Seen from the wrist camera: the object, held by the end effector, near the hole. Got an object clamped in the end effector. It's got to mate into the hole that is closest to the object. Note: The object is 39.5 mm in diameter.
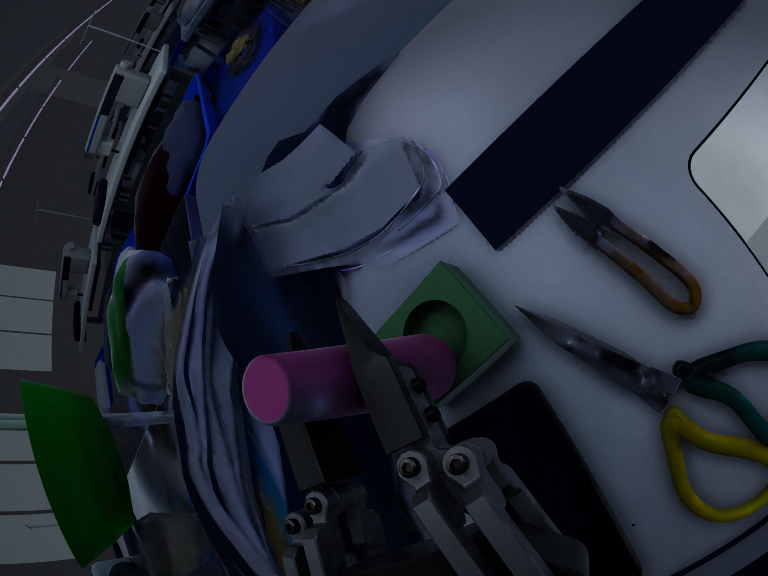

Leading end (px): (423, 367)
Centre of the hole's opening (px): (433, 336)
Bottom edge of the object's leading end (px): (426, 401)
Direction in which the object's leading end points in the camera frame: [0.42, 0.15, 0.89]
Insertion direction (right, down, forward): [0.60, 0.10, 0.79]
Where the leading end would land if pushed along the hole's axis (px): (430, 366)

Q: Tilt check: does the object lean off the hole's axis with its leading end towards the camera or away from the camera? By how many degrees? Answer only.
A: 12° away

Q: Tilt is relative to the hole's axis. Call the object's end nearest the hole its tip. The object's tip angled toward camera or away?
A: away

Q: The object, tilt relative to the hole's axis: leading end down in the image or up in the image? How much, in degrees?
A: 1° down

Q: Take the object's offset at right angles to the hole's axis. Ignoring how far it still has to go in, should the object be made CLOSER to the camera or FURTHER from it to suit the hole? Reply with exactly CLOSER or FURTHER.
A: CLOSER

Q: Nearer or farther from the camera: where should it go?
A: nearer

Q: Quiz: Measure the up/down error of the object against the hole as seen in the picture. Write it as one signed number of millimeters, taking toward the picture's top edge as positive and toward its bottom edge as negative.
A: -17.6 mm
